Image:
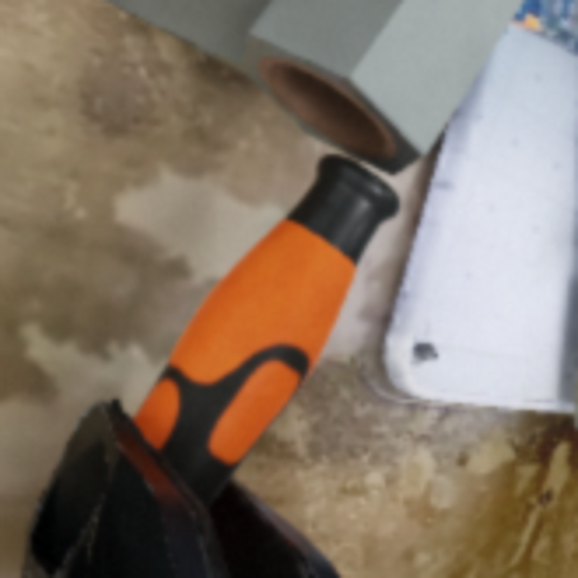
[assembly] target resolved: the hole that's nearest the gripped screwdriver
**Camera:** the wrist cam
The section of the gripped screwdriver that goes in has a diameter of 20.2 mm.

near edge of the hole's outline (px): [336, 89]

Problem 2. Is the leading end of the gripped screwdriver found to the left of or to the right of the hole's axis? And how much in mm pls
11.3 mm right

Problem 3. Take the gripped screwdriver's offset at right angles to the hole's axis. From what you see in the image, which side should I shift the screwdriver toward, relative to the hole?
The left
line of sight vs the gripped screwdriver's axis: 76°
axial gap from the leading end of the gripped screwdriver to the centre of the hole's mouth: 2.3 mm
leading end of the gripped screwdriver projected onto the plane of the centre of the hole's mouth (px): [373, 164]
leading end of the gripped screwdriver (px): [366, 175]

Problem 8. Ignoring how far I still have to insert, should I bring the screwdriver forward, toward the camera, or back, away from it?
I should bring it forward.

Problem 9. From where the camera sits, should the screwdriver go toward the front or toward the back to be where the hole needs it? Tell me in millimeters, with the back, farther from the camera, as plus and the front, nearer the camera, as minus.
-10.2 mm
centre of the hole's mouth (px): [325, 109]

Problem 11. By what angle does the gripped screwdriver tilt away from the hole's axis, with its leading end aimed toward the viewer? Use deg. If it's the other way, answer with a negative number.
1
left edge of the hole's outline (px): [266, 68]
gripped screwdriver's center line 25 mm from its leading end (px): [282, 299]
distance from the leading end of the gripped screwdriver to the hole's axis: 15.3 mm
